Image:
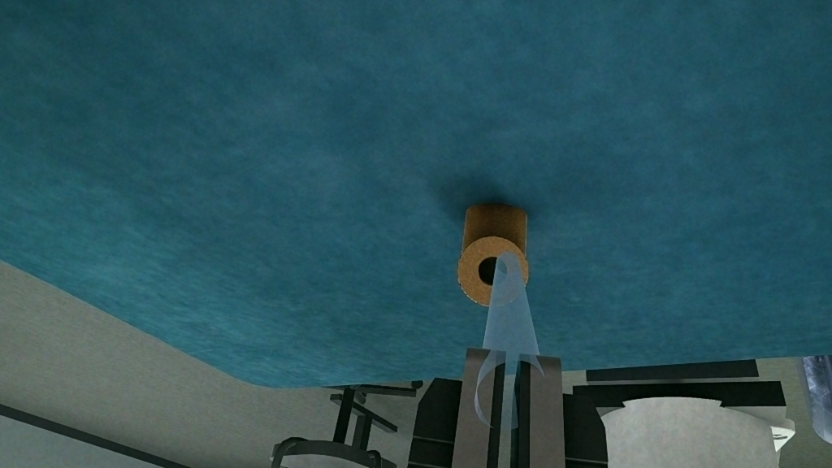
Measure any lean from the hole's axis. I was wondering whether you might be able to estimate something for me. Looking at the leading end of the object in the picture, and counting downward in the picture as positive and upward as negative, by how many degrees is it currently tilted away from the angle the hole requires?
-4°
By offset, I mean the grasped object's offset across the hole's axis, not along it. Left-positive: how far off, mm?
-7.2 mm
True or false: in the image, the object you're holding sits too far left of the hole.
False
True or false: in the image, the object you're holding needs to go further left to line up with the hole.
True
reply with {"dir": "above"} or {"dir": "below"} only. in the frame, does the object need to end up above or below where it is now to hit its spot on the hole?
{"dir": "below"}
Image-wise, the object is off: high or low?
High
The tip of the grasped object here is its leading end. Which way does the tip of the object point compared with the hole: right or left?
Right
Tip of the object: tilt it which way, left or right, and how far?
2° to the left
